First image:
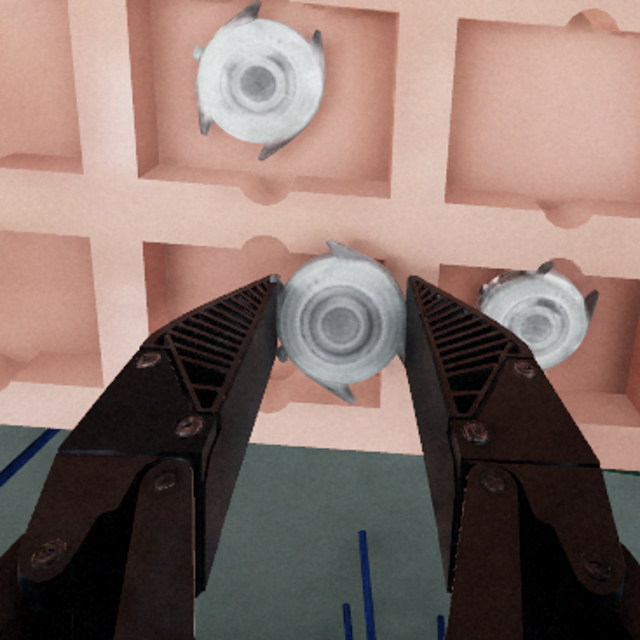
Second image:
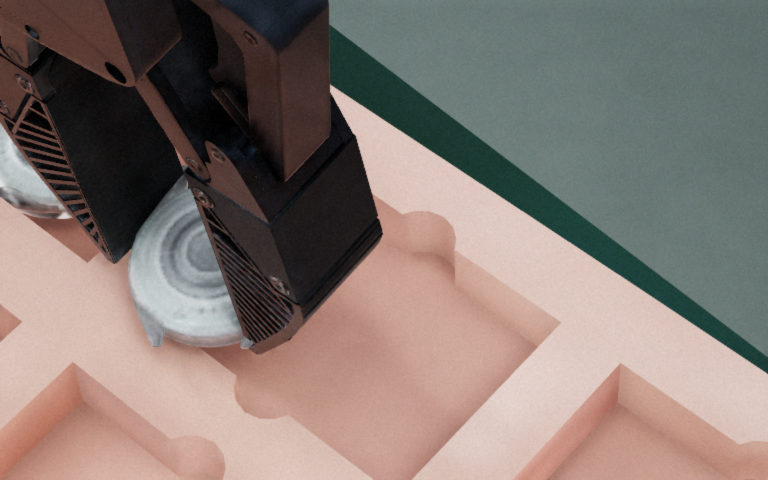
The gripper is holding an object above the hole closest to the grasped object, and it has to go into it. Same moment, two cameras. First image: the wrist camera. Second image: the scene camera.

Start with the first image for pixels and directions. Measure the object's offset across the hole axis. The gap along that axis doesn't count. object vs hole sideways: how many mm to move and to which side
24.2 mm, left
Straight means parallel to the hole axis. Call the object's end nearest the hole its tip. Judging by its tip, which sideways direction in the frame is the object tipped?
Right
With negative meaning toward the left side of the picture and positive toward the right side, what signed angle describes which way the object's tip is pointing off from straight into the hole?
+2°
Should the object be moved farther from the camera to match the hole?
Yes
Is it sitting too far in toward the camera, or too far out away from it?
Too far in toward the camera
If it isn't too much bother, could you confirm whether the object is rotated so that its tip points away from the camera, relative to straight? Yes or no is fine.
Yes
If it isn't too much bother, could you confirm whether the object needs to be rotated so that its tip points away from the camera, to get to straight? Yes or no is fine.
No
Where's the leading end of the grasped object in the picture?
(342, 310)
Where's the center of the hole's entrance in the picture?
(267, 327)
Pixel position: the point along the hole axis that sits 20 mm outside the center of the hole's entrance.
(253, 369)
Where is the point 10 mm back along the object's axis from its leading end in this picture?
(340, 325)
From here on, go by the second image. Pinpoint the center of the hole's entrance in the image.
(347, 311)
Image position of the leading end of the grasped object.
(221, 271)
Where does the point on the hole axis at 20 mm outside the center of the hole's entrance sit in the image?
(341, 259)
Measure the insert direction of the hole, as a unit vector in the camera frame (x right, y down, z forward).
[0.05, 0.62, 0.78]
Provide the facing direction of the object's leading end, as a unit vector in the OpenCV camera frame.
[0.16, 0.50, 0.85]
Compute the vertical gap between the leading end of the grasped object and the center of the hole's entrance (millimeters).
8.0
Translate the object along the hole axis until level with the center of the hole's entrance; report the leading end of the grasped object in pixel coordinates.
(225, 292)
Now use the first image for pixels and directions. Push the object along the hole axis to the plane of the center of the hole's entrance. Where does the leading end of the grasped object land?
(343, 296)
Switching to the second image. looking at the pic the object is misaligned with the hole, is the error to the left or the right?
to the left
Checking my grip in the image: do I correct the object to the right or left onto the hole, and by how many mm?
Right, 28.0 mm
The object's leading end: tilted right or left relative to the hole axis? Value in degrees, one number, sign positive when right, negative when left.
+7
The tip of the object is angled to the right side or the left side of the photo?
It is angled to the right side.
